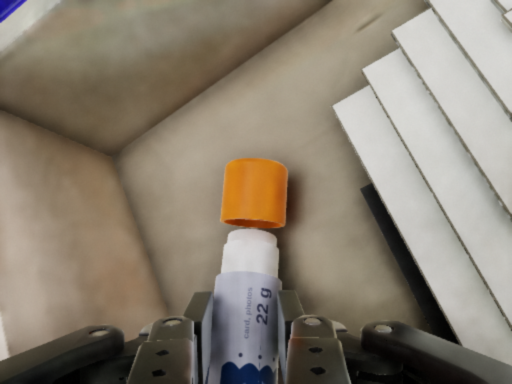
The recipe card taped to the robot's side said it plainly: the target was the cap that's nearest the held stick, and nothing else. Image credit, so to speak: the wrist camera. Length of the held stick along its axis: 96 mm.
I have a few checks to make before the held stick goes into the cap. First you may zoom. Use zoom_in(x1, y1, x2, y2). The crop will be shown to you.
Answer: zoom_in(120, 154, 350, 384)
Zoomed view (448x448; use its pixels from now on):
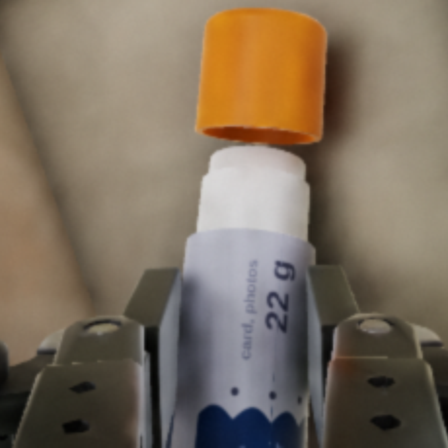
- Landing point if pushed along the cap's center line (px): [259, 138]
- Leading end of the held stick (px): [257, 163]
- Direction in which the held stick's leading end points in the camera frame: [0.07, -0.89, 0.45]
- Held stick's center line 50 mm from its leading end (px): [237, 411]

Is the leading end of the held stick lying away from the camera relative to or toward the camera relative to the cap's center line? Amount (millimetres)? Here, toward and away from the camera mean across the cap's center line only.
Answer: Hard to tell from this view: probably between 3 mm toward and 11 mm away. A closer look or another angle would help.
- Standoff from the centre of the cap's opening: 5 mm
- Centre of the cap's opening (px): [258, 135]

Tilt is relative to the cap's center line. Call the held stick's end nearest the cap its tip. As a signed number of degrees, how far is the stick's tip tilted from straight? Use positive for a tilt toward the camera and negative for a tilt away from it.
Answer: -15°

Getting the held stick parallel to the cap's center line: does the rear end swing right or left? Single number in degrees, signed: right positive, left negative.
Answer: 1
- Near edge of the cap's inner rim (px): [259, 127]
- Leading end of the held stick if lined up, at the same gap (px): [256, 161]
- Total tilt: 15°
